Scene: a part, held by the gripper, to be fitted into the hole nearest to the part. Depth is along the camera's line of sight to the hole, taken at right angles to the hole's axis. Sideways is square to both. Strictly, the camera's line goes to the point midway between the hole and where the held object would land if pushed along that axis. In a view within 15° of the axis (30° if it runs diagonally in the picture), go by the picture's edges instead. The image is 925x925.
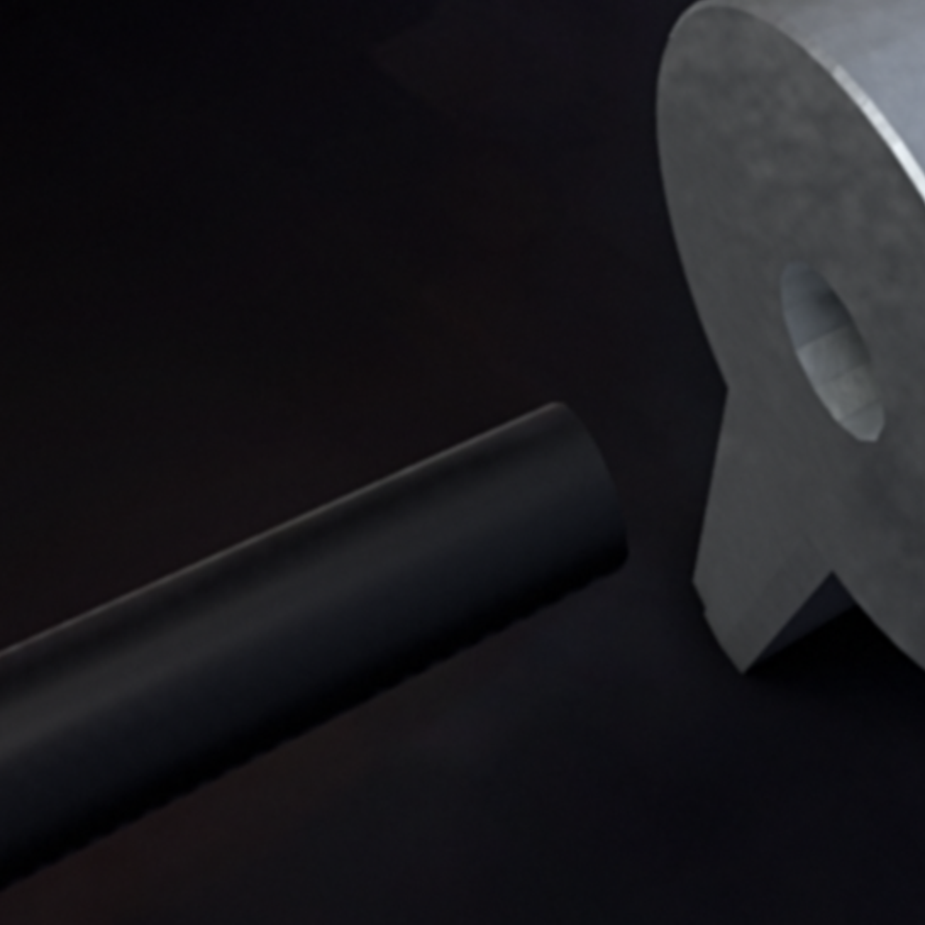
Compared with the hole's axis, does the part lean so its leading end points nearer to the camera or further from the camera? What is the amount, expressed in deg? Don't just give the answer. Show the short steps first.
If it were straight, the part would be seen about 78° from end-on
It's seen about 75° from end-on
Its tail end leans 78 - 75 = 3° nearer to the camera, so its leading end points further from the camera
Final answer: 3° further
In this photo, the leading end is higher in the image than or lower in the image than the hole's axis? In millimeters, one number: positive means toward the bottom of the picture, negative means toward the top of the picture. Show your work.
Leading end at (587, 485), hole at (830, 350)
Gap along the axis ≈ 20.4 mm
Pushed straight in, it lands at (834, 357)
Its miss has a component of 7.9 px toward the bottom of the picture
Scale that way ≈ 13.4 px/mm
Offset = 7.9 / 13.4 = 0.6 mm
Final answer: 0.6
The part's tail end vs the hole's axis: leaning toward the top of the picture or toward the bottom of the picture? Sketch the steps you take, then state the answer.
Leading end at (587, 485)
30 mm back along its center line: (132, 703)
If it were straight, that would be at (137, 717)
The difference has a component of 14.9 px toward the top of the picture
At about 16.8 px/mm, that's 14.9 / 16.8 = 0.9 mm
Its tail end leans asin(0.9 / 30) = 2° that way, so its leading end points toward the bottom of the picture
Final answer: up
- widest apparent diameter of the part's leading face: 180 px
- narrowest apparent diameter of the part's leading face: 48 px
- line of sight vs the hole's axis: 70°
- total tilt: 4°
